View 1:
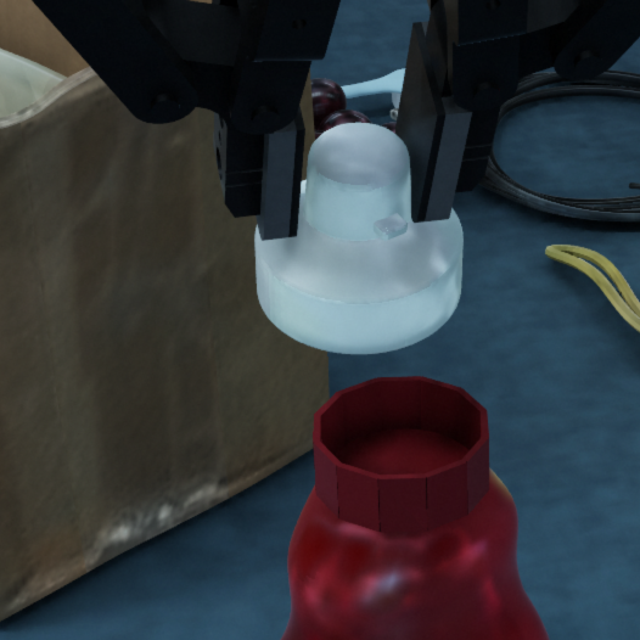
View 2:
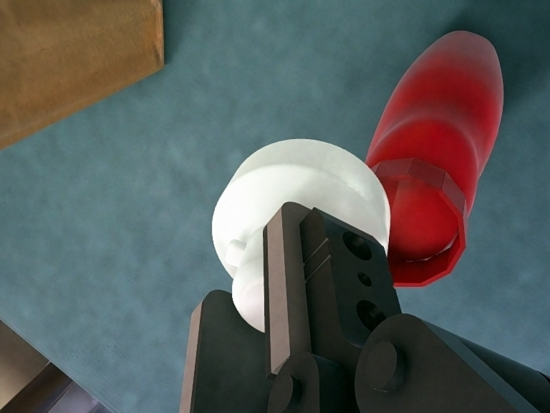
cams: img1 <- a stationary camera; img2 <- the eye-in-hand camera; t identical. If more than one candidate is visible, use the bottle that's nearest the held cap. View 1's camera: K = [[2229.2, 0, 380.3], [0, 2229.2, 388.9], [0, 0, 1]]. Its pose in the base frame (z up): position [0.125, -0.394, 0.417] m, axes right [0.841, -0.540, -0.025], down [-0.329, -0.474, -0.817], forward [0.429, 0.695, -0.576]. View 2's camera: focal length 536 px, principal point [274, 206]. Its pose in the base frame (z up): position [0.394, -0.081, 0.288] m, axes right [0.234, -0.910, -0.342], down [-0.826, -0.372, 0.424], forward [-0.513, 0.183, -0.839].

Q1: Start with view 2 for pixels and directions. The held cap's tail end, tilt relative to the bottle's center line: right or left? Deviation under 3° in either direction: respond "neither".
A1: Right
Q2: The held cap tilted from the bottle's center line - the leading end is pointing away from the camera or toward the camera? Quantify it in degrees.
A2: Toward, 2°
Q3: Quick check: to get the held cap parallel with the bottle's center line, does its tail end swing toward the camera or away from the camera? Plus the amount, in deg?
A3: Toward, 2°
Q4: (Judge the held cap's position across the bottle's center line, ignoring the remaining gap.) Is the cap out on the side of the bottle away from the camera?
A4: No
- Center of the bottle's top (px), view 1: [400, 425]
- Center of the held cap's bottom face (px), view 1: [359, 287]
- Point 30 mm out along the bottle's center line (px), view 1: [397, 300]
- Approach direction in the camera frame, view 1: [0.02, 0.82, 0.58]
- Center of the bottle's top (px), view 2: [398, 234]
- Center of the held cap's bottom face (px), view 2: [307, 213]
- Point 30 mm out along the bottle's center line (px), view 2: [379, 294]
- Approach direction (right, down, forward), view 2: [0.34, -0.42, 0.84]
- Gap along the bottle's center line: 18.2 mm
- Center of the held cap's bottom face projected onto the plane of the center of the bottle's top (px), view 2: [325, 185]
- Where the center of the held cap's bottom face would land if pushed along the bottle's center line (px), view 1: [361, 360]
